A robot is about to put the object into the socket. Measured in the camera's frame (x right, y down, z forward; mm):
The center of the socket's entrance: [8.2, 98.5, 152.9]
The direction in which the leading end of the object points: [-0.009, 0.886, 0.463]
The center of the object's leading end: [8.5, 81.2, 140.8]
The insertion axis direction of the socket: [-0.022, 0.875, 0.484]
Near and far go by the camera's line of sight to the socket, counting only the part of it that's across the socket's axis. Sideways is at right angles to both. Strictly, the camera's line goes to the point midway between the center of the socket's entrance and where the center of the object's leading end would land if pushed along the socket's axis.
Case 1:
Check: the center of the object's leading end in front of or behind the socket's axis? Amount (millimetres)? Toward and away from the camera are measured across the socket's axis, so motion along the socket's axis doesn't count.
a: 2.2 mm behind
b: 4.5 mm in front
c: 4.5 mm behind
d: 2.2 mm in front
d
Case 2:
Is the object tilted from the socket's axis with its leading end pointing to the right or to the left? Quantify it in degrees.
right, 1°
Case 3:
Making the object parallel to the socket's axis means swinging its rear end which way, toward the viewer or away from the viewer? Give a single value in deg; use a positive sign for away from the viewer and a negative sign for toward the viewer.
-1
